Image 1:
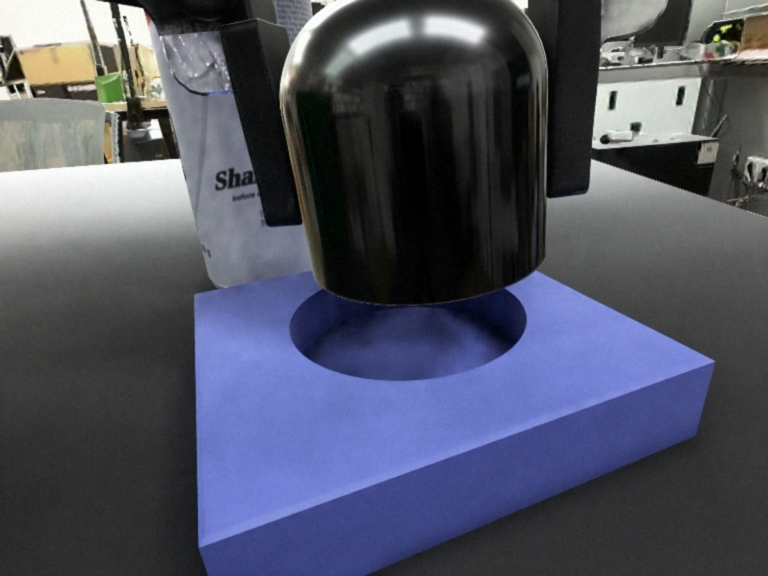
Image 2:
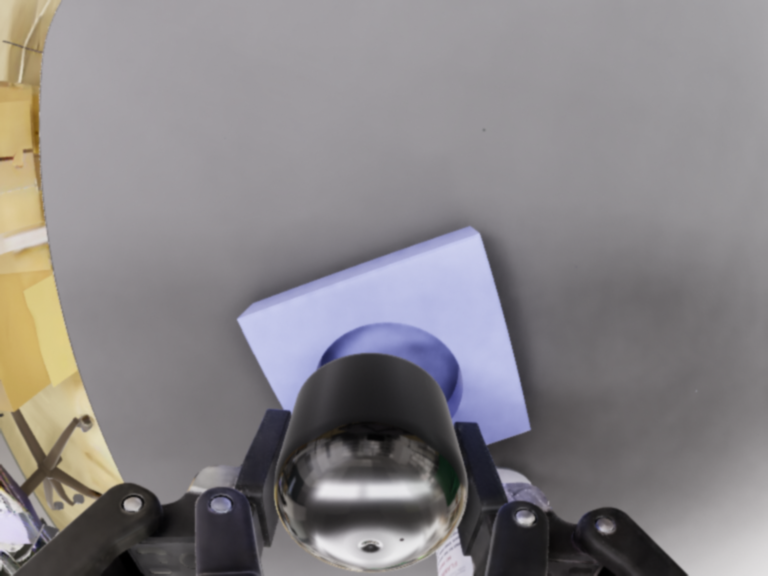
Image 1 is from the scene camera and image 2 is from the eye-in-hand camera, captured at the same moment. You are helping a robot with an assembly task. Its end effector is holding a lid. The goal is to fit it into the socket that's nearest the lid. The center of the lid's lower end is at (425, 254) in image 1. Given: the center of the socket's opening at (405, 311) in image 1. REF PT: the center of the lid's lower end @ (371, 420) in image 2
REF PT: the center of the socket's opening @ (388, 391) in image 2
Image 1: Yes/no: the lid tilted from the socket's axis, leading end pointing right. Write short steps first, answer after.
Leading end at (425, 254)
50 mm back along its center line: (402, 5)
If it were straight, that would be at (417, 4)
The difference has a component of 15.6 px left
At about 5.34 px/mm, that's 15.6 / 5.34 = 2.9 mm
Its back end leans asin(2.9 / 50) = 3° that way, so its leading end points right
Final answer: Yes
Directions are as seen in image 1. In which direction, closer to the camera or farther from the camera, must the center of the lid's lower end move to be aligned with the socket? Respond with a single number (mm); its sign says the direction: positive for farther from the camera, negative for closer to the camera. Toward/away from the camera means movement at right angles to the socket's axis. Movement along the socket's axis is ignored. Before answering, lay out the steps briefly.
Image 1: leading end at (425, 254), socket at (405, 311)
Image 2: leading end at (371, 420), socket at (388, 391)
Let g be the gap along the axis, d the offset away from image 1's camera, and s the offset to the right in image 1
s ≈ 5.2 mm
In image 1 it looks 13.1 mm out along the axis: 0.89 g + 0.46 d - 0.01 s = 13.1
In image 2 it looks 10.5 mm out along the axis: 0.53 g + 0.85 d - 0.02 s = 10.5
Solving: g = 12.3 mm, d = 4.8 mm
Final answer: -4.8
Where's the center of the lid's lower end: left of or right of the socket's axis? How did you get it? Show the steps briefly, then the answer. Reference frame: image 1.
Leading end at (425, 254), socket at (405, 311)
Gap along the axis ≈ 12.4 mm
Pushed straight in, it lands at (427, 302)
Its miss has a component of 22.0 px right
Scale that way ≈ 4.19 px/mm
Offset = 22.0 / 4.19 = 5.3 mm
Final answer: Right
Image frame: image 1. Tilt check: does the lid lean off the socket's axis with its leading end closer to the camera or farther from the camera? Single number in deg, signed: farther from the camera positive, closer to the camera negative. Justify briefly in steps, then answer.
If it were straight, the lid would be seen about 70° from end-on
It's seen about 70° from end-on
Its back end leans 70 - 70 = 0°
Final answer: 0
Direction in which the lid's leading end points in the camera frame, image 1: [0.13, 0.90, 0.41]
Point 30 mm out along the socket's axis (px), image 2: (385, 443)
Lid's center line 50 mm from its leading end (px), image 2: (370, 538)
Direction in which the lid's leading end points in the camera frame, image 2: [-0.02, -0.29, 0.96]
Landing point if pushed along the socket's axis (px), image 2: (373, 401)
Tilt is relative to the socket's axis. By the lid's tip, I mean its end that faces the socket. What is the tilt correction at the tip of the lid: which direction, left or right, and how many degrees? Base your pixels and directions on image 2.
Right, 3°
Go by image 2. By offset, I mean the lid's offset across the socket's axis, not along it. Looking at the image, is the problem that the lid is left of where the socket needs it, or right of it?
It's left of it.
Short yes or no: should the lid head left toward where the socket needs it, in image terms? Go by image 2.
No
